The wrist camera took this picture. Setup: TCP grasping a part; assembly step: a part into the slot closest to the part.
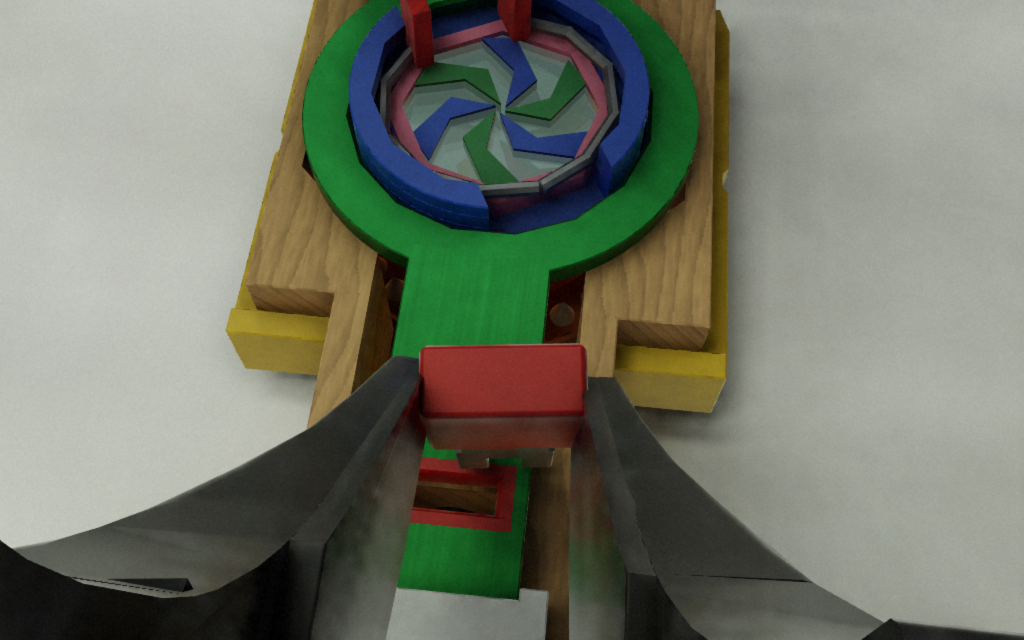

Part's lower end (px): [505, 458]
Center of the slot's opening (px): [448, 492]
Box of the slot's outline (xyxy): [395, 469, 500, 515]
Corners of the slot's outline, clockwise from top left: [401, 469], [500, 479], [496, 515], [395, 505]
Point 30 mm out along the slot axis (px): [438, 428]
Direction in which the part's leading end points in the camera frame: [0.00, 0.32, 0.95]
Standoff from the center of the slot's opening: 0.6 mm
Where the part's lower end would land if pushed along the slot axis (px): [505, 459]
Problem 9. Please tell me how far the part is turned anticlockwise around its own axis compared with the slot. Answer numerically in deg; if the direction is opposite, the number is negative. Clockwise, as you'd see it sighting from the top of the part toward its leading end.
7
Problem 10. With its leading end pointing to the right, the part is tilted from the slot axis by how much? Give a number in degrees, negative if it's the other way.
1
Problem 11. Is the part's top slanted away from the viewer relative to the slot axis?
No
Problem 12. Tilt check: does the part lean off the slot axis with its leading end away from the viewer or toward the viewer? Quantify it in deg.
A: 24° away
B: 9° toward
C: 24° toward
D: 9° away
D
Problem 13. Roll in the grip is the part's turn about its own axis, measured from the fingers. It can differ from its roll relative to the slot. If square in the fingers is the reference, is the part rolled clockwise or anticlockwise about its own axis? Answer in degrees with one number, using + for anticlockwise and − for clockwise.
7
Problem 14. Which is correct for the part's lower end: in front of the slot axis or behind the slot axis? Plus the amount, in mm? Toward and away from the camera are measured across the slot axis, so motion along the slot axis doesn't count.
Behind, 5.2 mm
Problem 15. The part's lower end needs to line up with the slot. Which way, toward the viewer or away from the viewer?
Toward
